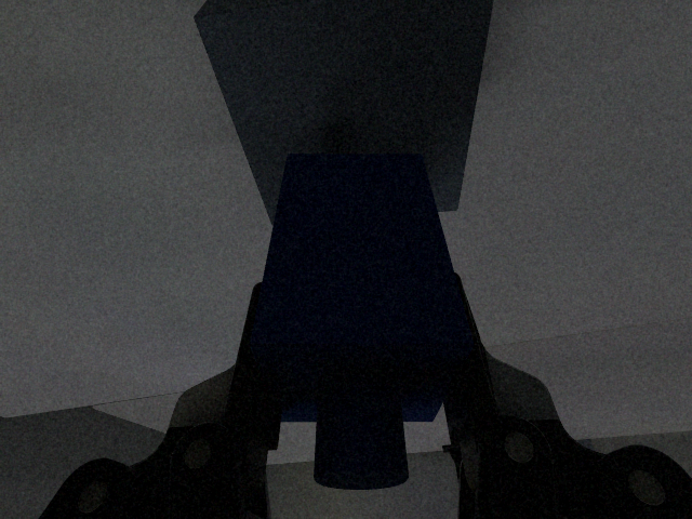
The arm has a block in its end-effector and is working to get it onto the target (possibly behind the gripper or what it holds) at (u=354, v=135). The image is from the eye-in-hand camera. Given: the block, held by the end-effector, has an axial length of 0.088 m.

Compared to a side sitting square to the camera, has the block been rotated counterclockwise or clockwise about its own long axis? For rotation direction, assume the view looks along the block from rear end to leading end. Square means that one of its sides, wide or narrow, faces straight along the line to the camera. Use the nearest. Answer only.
clockwise

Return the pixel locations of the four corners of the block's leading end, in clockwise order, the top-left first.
[286, 153], [422, 153], [405, 248], [299, 248]

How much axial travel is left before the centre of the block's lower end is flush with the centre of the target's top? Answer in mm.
25.4 mm

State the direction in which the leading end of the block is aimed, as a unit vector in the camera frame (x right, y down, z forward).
[0.00, -0.74, 0.67]

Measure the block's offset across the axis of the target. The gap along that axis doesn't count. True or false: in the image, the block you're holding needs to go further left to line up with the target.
False

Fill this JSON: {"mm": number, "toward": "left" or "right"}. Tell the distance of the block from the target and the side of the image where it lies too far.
{"mm": 1.0, "toward": "left"}

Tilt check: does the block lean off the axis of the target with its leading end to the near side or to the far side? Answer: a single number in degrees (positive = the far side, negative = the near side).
2.6

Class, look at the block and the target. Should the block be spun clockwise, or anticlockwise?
anticlockwise

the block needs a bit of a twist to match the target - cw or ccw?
ccw

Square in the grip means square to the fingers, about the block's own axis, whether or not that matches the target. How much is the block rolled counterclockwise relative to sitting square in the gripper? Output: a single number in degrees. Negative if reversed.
-5.3

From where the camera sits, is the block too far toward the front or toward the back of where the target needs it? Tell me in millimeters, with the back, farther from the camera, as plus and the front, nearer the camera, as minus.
+14.0 mm

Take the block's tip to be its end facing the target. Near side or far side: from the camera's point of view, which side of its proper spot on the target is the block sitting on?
Far side

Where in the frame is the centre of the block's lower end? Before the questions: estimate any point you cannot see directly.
[353, 206]

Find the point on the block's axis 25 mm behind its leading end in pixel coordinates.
[354, 255]

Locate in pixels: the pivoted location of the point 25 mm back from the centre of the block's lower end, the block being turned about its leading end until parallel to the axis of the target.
[354, 257]

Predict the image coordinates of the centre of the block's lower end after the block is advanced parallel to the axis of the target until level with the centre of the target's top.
[352, 165]

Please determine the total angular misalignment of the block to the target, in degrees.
2.6°
